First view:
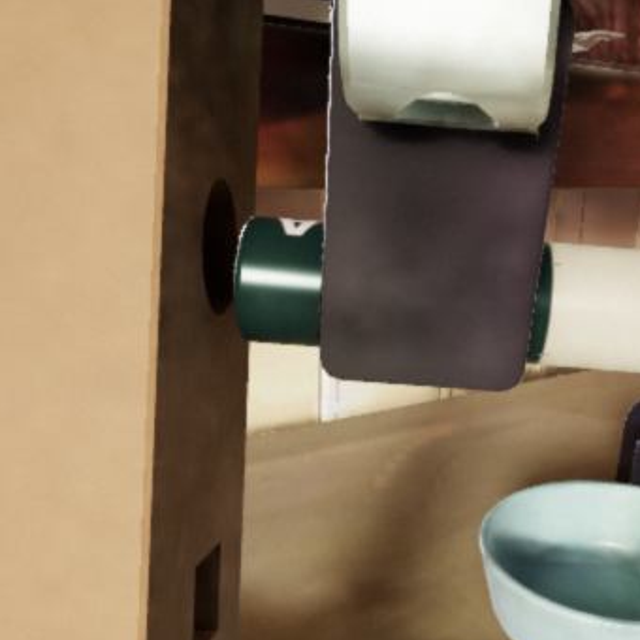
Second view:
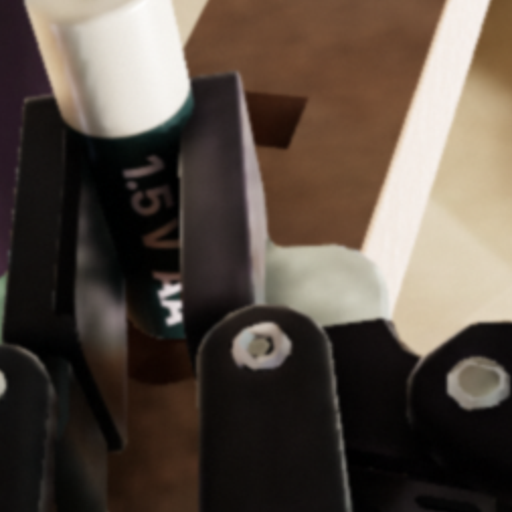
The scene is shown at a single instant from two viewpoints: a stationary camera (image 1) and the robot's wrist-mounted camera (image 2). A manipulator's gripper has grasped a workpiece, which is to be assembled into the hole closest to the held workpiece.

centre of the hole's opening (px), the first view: x=221, y=248
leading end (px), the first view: x=242, y=278
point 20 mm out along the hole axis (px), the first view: x=396, y=257
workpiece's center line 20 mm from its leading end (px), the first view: x=419, y=293
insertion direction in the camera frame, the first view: [-1.00, -0.04, -0.05]
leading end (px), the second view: x=181, y=302
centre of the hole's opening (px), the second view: x=167, y=334
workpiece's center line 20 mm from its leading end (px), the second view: x=150, y=188
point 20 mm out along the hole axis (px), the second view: x=134, y=229
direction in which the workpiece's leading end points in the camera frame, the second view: [0.15, 0.67, 0.73]
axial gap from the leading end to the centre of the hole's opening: 2.8 mm
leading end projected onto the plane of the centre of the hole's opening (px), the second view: x=185, y=315
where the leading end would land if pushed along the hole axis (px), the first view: x=217, y=277

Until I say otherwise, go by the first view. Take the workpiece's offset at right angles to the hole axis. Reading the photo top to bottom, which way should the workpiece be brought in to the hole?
Toward the top

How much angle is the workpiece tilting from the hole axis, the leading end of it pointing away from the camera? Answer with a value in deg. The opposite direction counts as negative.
0

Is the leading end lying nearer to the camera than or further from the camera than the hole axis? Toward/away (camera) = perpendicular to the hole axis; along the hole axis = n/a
nearer

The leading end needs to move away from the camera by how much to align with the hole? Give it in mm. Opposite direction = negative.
1.5

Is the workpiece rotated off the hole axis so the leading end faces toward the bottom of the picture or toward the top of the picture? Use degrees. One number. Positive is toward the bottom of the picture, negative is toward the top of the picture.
-2

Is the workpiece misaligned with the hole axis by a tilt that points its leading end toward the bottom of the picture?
no
